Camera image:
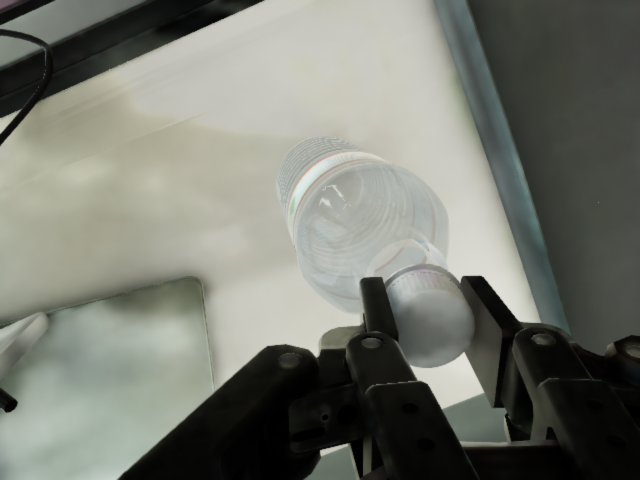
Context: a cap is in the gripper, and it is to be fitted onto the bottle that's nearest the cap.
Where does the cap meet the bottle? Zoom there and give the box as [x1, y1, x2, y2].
[310, 190, 510, 390]
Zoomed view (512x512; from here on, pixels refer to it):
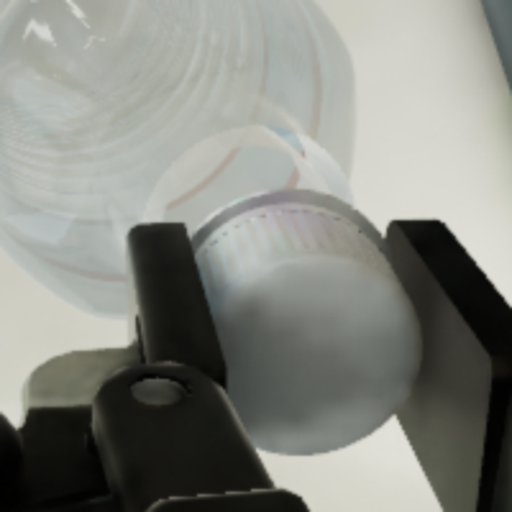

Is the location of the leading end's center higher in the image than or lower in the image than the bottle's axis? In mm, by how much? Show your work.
Leading end at (280, 292), bottle at (249, 233)
Gap along the axis ≈ 3.6 mm
Pushed straight on, it lands at (271, 281)
Its miss has a component of 49.5 px down in the image
Scale that way ≈ 7.78 px/mm
Offset = 49.5 / 7.78 = 6.4 mm
So: Lower, 6.4 mm

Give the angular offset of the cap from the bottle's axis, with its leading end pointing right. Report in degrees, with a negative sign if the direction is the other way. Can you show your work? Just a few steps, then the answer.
Leading end at (280, 292)
10 mm back along its center line: (297, 332)
If it were straight, that would be at (308, 325)
The difference has a component of 10.7 px left
At about 8.58 px/mm, that's 10.7 / 8.58 = 1.2 mm
Its back end leans asin(1.2 / 10) = 7° that way, so its leading end points right
So: 7

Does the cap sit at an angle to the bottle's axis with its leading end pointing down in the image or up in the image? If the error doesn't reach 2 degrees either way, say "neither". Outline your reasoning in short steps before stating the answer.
Leading end at (280, 292)
10 mm back along its center line: (297, 332)
If it were straight, that would be at (308, 325)
The difference has a component of 6.4 px down in the image
At about 8.24 px/mm, that's 6.4 / 8.24 = 0.8 mm
Its back end leans asin(0.8 / 10) = 5° that way, so its leading end points up in the image
So: Up
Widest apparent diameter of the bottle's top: 185 px
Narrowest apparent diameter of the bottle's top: 167 px
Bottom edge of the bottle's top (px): (245, 319)
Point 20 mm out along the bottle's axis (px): (303, 295)
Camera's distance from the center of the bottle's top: 17.2 cm
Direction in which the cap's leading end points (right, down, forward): [-0.01, -0.34, 0.94]
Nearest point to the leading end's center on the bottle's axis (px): (258, 243)
